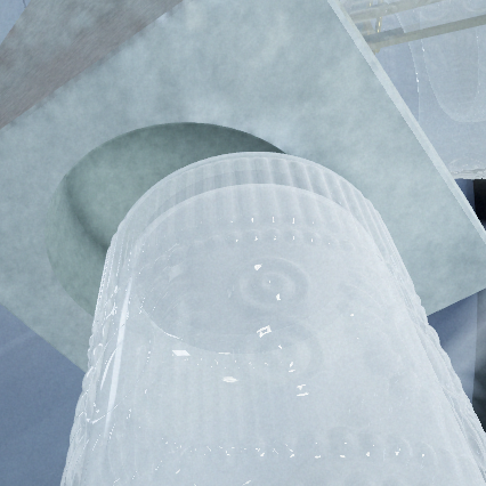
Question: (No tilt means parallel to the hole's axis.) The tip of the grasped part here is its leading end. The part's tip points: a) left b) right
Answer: a

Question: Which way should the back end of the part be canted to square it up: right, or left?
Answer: It should be canted left.

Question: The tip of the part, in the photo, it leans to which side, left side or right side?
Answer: left

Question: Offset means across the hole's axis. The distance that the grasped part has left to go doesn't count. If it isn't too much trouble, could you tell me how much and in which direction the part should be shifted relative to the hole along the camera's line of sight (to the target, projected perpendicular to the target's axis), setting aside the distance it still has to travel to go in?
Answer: 2.7 mm toward the camera

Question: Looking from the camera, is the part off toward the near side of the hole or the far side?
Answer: Far side

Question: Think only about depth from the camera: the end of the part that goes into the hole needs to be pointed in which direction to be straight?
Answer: Away from the camera

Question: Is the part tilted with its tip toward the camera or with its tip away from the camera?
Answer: It's tilted 1.9° with its tip toward the camera.

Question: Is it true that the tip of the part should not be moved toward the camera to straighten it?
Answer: Yes

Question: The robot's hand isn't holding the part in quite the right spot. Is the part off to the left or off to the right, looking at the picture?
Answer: It's off to the right.

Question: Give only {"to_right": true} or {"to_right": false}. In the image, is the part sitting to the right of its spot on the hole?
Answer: {"to_right": true}

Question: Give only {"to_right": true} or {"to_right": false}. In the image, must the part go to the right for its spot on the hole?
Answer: {"to_right": false}
